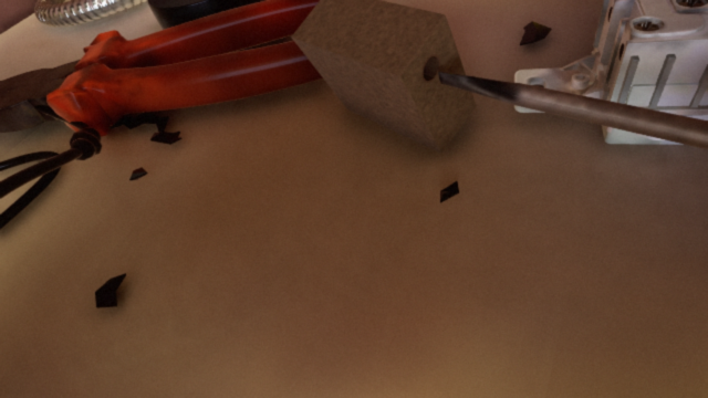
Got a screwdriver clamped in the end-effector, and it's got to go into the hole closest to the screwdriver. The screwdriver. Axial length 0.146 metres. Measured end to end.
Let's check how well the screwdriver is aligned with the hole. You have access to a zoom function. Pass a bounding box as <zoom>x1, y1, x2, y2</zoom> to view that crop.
<zoom>380, 0, 570, 190</zoom>
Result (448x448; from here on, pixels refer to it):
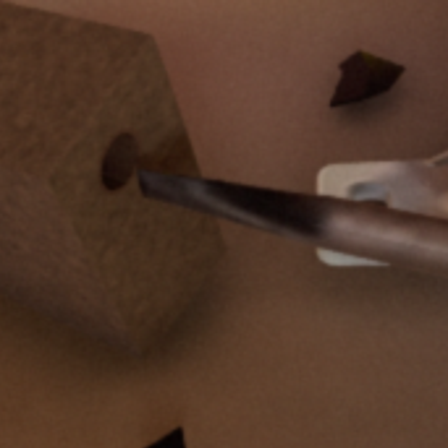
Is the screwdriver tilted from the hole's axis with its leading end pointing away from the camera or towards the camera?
towards
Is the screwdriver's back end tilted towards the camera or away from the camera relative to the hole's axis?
away
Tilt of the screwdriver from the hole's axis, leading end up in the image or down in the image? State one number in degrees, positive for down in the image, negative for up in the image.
6
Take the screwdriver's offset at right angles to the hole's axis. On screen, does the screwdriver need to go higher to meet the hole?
Yes
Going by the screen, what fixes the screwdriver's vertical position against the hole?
Bring it higher
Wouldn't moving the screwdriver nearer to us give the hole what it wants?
Yes
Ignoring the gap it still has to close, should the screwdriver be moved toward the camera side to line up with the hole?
Yes
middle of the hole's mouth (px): (120, 161)
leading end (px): (140, 182)
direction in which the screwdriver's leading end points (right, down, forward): [-0.78, -0.35, 0.52]
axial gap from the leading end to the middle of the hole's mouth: 2.3 mm
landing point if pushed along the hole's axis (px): (123, 177)
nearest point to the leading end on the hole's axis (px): (137, 167)
